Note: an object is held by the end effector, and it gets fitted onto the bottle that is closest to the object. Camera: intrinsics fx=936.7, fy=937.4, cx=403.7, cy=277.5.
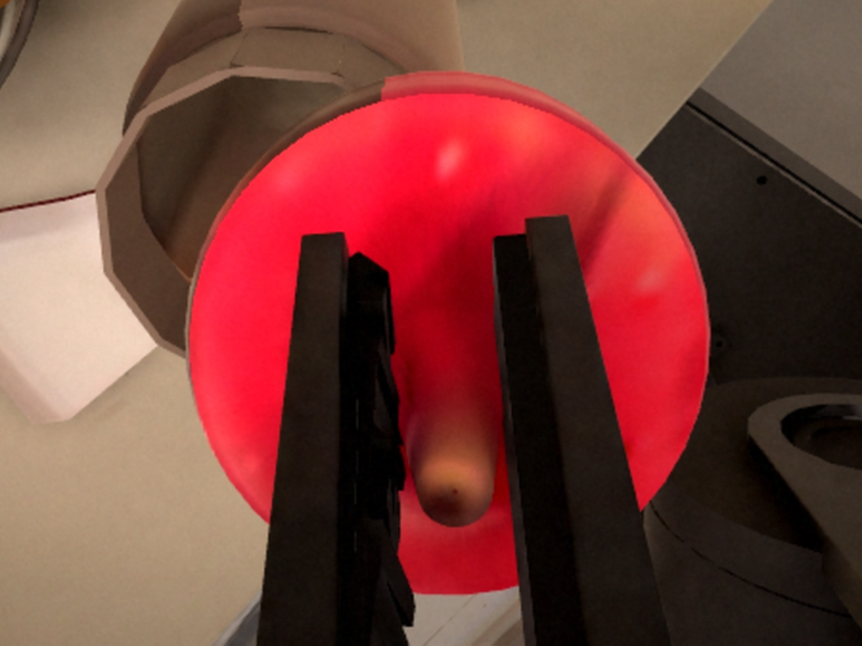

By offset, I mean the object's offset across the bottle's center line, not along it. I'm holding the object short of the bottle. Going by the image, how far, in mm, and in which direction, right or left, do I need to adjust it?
22.9 mm, left

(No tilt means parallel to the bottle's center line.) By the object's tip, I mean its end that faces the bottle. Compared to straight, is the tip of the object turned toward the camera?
No

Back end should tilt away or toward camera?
away

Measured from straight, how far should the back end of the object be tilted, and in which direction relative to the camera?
21°, away from the camera

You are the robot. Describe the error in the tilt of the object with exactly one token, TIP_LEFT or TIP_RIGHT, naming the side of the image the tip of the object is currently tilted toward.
TIP_RIGHT
